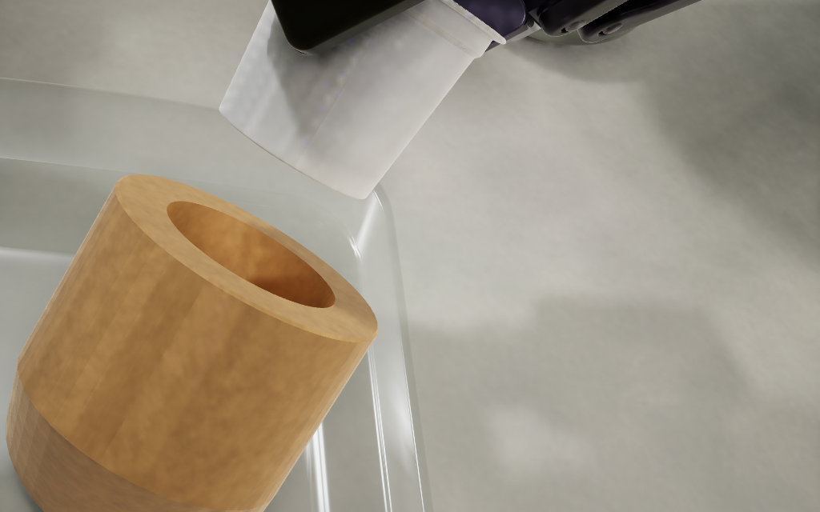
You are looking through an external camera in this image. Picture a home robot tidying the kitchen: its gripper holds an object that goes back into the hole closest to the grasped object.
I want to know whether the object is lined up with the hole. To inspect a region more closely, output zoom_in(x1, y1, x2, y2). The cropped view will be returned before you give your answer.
zoom_in(10, 0, 460, 450)
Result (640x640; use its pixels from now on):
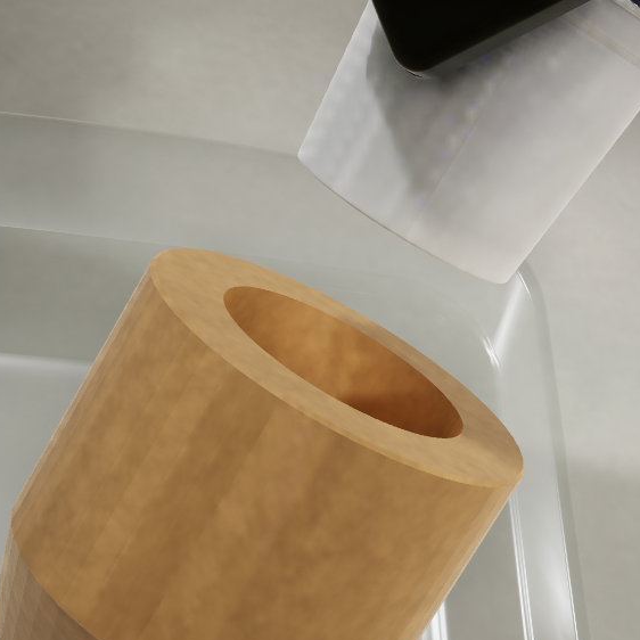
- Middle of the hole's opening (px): [346, 360]
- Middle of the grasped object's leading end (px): [403, 218]
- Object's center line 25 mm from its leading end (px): [491, 73]
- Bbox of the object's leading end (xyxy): [296, 152, 506, 284]
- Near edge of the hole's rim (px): [327, 393]
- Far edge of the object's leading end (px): [412, 205]
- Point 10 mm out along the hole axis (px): [379, 305]
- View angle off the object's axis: 82 degrees
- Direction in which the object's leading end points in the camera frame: [-0.53, 0.83, 0.16]
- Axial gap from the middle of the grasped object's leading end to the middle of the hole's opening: 23 mm
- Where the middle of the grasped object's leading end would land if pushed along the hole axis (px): [326, 347]

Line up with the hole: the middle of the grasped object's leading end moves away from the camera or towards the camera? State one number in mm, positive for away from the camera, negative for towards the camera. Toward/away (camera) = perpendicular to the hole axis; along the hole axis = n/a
-1

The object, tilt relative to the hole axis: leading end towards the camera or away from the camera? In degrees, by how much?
Towards, 1 degree

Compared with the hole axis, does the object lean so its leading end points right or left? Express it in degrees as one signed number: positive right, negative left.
-1
